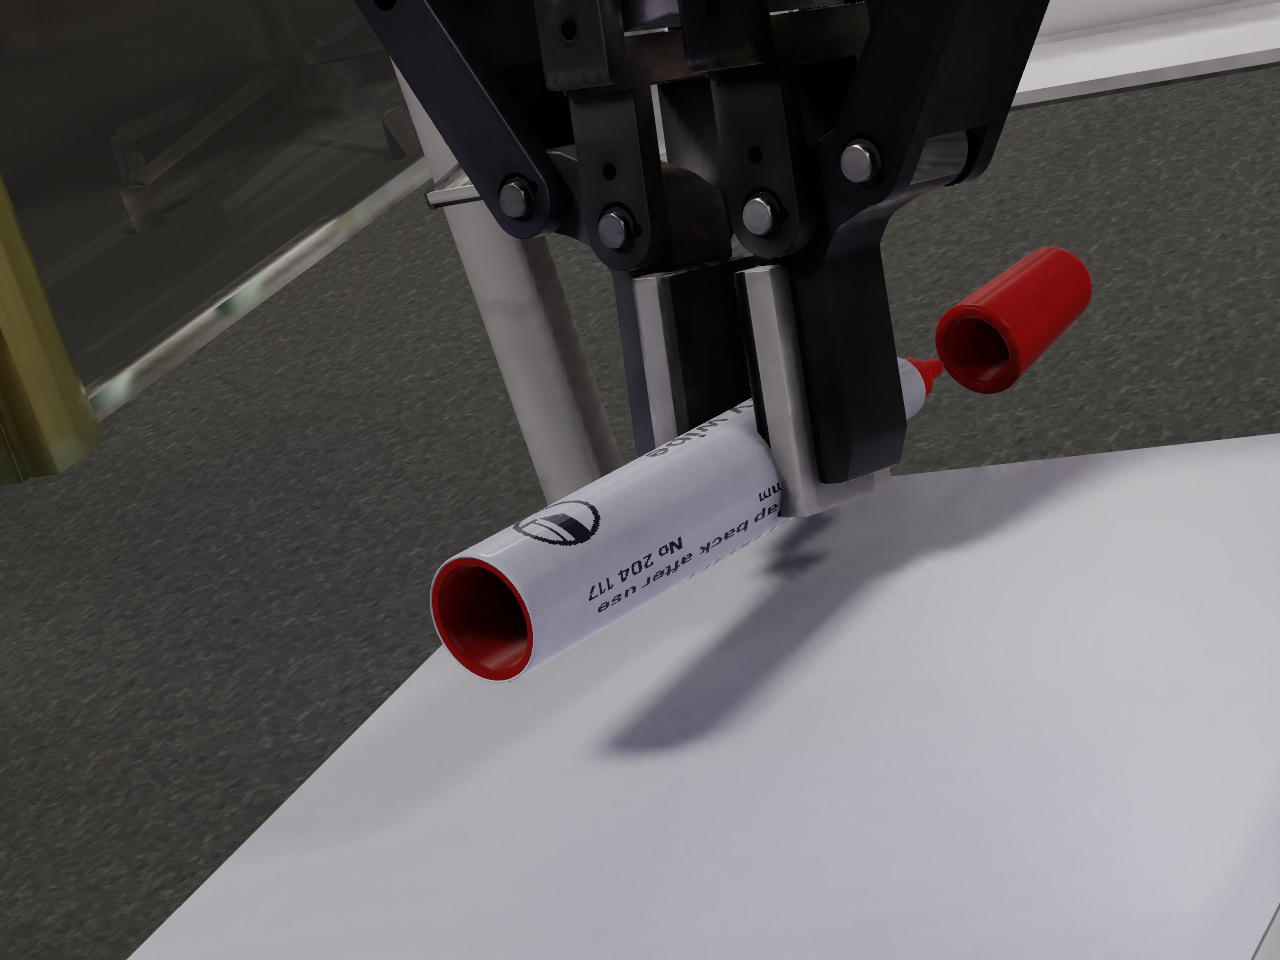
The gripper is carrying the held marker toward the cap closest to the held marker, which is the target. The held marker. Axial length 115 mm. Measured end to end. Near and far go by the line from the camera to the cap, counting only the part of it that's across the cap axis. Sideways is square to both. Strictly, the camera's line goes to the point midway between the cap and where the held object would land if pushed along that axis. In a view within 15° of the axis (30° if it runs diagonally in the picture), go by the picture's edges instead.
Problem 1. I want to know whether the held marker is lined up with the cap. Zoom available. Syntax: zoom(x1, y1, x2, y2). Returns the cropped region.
zoom(870, 260, 1040, 430)
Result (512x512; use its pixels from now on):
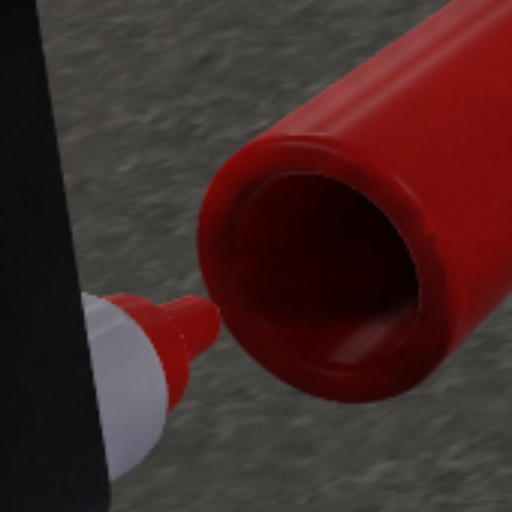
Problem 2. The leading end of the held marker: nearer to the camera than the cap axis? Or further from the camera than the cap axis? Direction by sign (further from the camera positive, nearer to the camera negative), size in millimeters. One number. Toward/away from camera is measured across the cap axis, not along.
-1.6
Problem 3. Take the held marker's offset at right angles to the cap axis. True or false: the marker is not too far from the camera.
True
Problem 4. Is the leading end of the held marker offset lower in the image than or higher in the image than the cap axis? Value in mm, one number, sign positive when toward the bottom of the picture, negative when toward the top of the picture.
-2.1
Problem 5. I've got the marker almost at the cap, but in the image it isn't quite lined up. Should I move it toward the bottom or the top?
bottom
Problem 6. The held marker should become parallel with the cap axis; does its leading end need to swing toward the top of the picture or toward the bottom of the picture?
up
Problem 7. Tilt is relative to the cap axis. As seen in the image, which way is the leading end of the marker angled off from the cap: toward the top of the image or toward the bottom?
bottom
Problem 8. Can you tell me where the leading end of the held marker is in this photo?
[218, 309]
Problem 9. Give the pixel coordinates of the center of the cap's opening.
[319, 275]
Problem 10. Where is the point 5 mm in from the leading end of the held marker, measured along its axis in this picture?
[167, 337]
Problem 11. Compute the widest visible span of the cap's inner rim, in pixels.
214 px
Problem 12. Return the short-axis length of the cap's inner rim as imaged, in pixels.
165 px
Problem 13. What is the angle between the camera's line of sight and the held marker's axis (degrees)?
38°
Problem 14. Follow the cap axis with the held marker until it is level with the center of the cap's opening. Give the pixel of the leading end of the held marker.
[311, 230]
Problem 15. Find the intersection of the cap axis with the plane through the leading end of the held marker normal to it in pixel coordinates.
[227, 354]
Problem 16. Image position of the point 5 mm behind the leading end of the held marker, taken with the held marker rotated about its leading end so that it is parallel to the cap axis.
[171, 348]
